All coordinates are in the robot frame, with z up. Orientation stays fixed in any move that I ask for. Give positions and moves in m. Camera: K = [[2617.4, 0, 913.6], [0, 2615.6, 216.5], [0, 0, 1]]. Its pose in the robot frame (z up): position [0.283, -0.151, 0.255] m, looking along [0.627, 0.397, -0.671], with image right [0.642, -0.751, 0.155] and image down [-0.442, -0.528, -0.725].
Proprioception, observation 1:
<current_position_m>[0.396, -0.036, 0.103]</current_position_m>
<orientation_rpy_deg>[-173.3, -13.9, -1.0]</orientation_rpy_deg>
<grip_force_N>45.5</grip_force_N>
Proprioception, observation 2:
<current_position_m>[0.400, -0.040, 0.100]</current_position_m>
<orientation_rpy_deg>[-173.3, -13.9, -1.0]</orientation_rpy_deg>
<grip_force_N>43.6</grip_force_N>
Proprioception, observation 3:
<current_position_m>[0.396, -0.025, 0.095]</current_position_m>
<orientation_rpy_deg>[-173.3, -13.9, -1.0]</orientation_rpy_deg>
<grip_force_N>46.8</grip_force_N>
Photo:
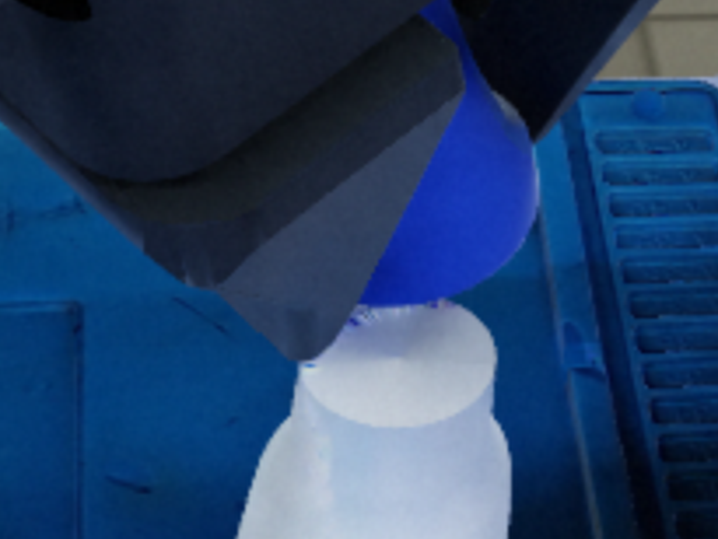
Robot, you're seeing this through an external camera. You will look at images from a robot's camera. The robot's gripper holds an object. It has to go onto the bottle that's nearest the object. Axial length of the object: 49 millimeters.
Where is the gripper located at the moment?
[0.396, -0.025, 0.095]
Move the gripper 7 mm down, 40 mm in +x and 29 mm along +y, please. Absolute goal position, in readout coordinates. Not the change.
[0.436, 0.004, 0.088]
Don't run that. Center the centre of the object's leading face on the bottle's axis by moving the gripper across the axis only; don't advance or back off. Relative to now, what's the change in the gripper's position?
[0.000, 0.000, 0.000]
